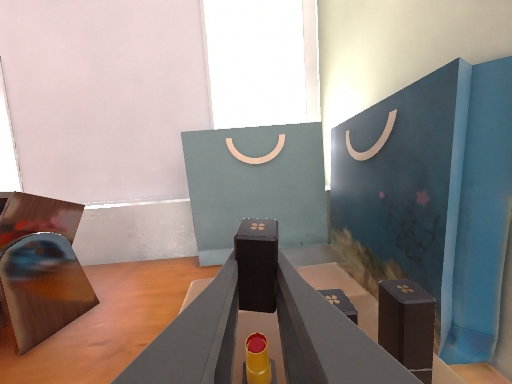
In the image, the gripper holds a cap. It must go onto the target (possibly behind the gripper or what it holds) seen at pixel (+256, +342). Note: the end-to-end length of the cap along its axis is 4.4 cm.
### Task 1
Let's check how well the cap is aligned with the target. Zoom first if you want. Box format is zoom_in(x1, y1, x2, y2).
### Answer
zoom_in(200, 200, 370, 370)
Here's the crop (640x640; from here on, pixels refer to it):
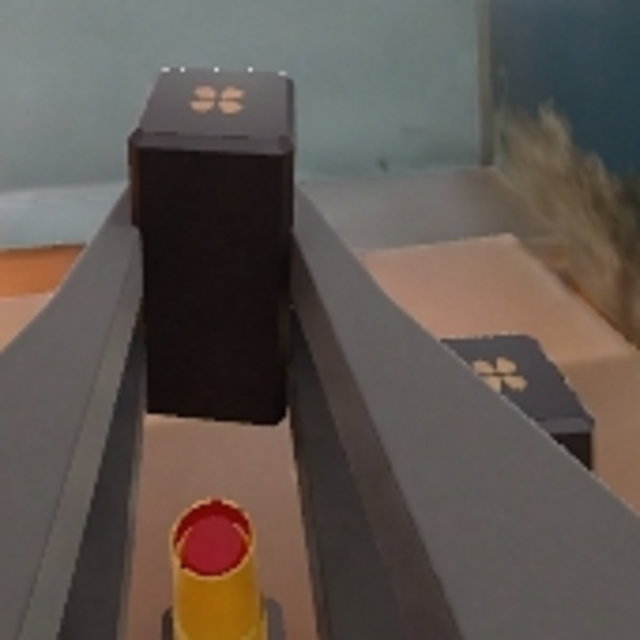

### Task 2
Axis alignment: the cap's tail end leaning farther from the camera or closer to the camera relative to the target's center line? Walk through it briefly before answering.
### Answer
If it were straight, the cap would be seen about 53° from end-on
It's seen about 43° from end-on
Its tail end leans 53 - 43 = 10° closer to the camera, so its lower end points farther from the camera
Final answer: closer

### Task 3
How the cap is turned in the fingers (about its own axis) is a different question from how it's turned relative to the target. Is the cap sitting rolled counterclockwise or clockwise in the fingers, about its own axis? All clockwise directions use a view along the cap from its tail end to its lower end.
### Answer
clockwise

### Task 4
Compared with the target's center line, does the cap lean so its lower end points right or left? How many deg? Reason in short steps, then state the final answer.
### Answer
Lower end at (218, 357)
30 mm back along its center line: (217, 188)
If it were straight, that would be at (203, 170)
The difference has a component of 12.0 px right
At about 6.99 px/mm, that's 12.0 / 6.99 = 1.7 mm
Its tail end leans asin(1.7 / 30) = 3° that way, so its lower end points left
Final answer: left, 3 degrees

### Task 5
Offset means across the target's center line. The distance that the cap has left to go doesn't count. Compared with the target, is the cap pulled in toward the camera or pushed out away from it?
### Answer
Pushed out

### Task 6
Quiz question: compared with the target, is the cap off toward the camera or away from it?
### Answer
Away from it

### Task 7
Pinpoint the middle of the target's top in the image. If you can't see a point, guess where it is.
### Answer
(212, 537)

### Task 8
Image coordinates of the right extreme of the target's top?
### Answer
(254, 531)

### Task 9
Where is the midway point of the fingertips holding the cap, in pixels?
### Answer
(212, 209)

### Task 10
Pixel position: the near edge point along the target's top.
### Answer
(215, 580)

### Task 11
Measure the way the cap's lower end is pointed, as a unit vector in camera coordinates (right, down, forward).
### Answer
[0.01, 0.95, 0.30]

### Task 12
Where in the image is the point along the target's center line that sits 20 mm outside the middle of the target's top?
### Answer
(202, 419)

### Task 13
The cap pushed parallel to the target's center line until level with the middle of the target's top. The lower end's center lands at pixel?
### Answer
(231, 524)

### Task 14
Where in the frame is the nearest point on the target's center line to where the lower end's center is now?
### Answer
(198, 367)
